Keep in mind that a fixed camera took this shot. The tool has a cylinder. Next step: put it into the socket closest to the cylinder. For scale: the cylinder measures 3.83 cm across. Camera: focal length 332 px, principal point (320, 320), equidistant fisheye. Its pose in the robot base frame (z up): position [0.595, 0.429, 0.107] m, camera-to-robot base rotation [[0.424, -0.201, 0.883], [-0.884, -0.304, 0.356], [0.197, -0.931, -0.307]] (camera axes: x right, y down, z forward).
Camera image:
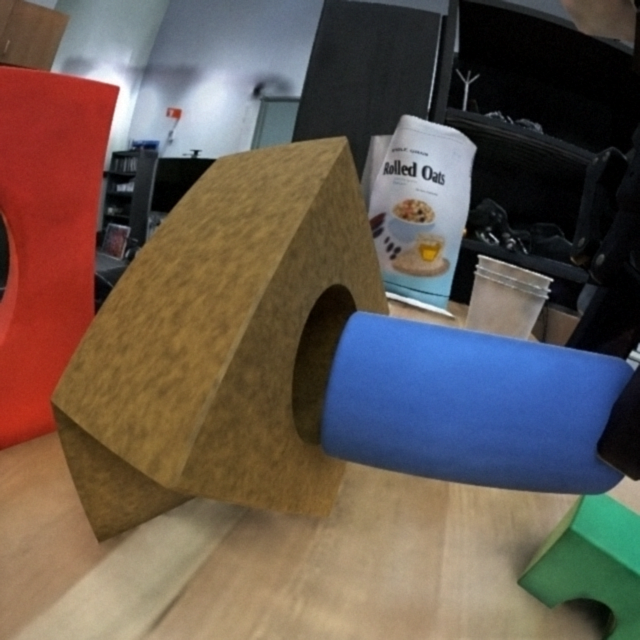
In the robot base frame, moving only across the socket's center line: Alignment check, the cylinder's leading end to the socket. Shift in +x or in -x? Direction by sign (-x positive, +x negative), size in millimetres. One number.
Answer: -2.0

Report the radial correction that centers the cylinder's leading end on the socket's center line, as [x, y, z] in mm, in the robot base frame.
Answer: [2.0, 0.7, 3.4]

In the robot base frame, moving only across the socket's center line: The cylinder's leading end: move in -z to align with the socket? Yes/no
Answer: no

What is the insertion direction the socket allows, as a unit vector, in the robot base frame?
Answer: [0.00, 0.98, -0.20]

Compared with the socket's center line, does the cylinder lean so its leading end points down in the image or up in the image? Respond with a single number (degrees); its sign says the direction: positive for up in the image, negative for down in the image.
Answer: 1.4

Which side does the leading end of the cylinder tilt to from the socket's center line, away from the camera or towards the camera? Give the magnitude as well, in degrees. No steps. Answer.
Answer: 8.7 degrees towards

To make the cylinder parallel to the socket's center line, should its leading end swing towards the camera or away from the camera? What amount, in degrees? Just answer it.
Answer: 8.7 degrees away

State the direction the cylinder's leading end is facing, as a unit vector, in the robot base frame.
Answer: [-0.13, 0.98, -0.12]

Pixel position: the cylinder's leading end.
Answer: (342, 383)

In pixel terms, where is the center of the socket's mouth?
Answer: (332, 366)

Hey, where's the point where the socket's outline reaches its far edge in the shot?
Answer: (355, 372)

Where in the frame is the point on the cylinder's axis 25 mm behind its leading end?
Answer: (437, 402)

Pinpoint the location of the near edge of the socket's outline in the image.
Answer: (295, 357)

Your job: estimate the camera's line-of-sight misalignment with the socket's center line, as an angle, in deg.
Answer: 69.1

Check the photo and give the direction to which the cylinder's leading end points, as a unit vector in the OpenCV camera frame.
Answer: [-0.95, -0.17, 0.27]

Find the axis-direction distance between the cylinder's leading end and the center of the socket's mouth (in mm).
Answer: 3.8

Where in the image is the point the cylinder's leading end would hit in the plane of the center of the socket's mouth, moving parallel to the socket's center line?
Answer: (329, 381)

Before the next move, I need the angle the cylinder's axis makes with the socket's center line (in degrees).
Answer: 8.8

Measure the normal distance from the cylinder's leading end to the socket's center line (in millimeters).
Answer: 4.0
